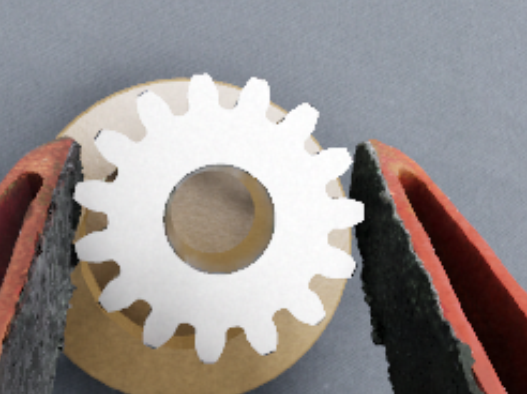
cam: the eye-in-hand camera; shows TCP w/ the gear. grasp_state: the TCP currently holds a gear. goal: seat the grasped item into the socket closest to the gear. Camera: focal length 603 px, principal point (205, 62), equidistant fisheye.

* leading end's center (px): (212, 211)
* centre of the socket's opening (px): (186, 248)
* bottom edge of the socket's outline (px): (187, 350)
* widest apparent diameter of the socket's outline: 213 px
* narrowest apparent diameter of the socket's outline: 206 px
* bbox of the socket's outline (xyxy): [80, 141, 293, 348]
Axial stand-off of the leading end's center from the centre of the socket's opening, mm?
Unclear from nearly end-on: roughly 14 to 28 mm. A look from the side would settle it.
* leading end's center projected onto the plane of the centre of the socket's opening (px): (203, 201)
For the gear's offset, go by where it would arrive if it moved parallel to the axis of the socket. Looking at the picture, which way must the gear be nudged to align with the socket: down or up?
Down
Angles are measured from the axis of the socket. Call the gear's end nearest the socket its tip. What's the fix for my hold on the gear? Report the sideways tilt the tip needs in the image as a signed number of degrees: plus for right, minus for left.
-3°
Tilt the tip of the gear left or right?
Left
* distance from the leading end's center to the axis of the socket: 11 mm
